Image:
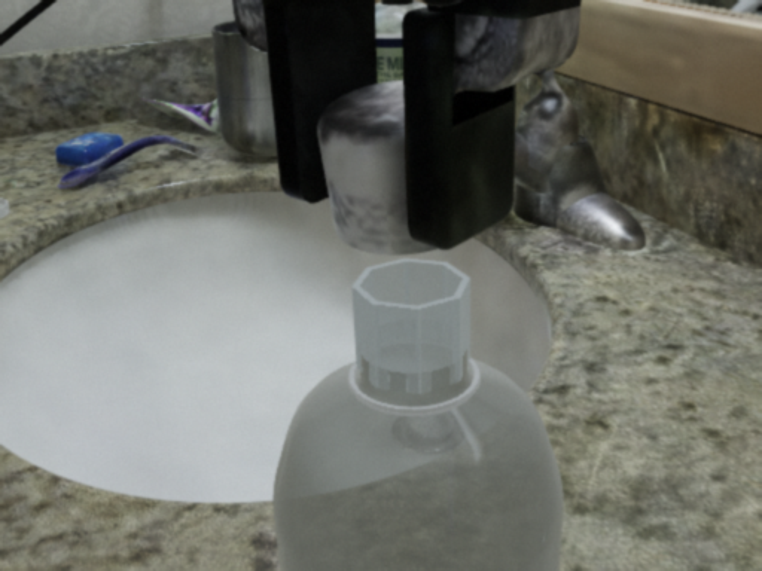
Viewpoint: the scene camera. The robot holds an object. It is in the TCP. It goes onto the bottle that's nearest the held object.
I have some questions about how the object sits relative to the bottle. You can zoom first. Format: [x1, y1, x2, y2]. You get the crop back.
[270, 20, 570, 320]
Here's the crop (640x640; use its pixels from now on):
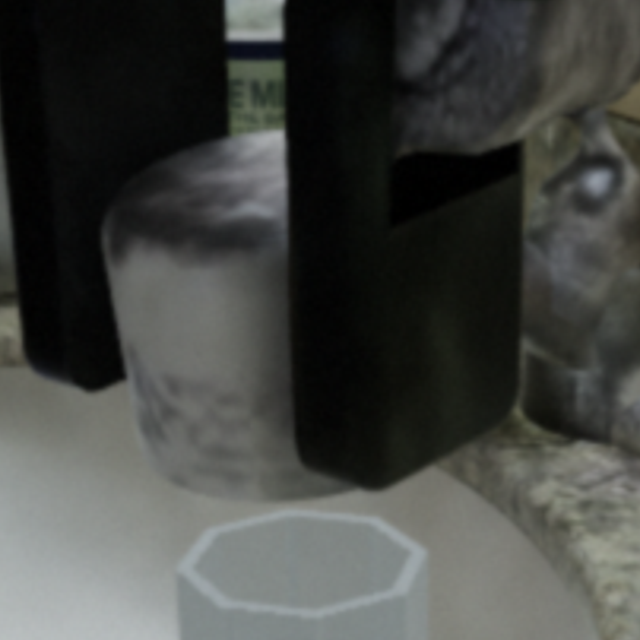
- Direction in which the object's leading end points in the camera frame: [0.13, 0.83, 0.55]
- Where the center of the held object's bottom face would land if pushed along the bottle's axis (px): (301, 557)

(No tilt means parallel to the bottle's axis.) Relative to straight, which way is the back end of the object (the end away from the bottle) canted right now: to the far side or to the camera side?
Camera side

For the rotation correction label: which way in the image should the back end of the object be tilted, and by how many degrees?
Right, 5°

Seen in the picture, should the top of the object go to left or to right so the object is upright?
right
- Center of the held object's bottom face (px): (297, 417)
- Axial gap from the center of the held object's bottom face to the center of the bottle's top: 14 mm
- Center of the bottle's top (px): (302, 558)

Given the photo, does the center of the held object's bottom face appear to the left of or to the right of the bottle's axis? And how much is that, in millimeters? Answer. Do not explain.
0 mm
